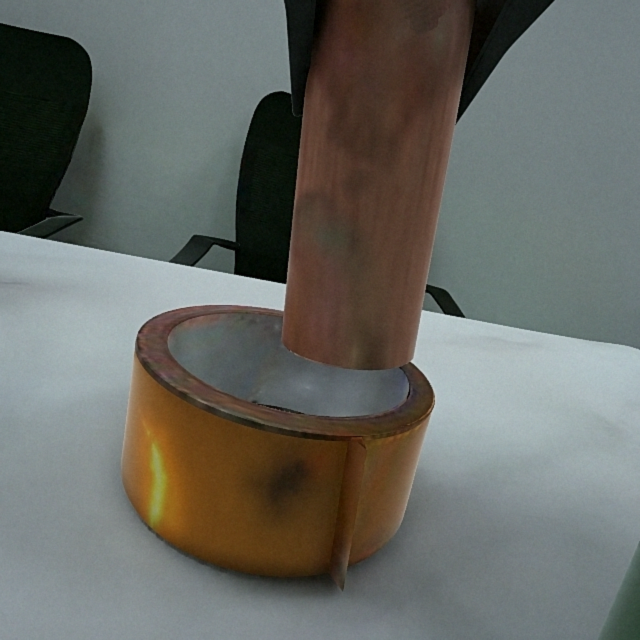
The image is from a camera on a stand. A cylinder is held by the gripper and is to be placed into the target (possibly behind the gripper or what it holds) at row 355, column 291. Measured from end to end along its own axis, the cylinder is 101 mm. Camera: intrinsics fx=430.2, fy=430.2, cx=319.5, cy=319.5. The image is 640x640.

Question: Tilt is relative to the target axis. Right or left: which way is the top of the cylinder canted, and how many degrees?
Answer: Left, 7 degrees

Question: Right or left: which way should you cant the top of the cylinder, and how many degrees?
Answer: Right, 7 degrees

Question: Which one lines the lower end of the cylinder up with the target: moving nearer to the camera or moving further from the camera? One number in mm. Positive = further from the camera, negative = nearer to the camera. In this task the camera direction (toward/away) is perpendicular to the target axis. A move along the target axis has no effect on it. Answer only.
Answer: -4.6

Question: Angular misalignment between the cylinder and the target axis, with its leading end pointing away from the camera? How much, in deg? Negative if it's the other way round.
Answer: -1

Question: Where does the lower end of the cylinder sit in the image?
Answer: [347, 346]

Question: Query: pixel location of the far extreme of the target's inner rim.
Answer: [305, 323]

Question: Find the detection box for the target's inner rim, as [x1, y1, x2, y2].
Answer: [167, 314, 410, 419]

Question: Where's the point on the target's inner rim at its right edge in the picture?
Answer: [410, 383]

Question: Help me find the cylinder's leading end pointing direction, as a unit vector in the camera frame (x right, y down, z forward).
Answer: [-0.10, 0.96, 0.24]

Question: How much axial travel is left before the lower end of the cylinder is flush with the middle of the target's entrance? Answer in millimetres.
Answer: 5.6 mm

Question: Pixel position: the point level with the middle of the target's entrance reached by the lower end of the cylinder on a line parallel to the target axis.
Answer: [343, 362]
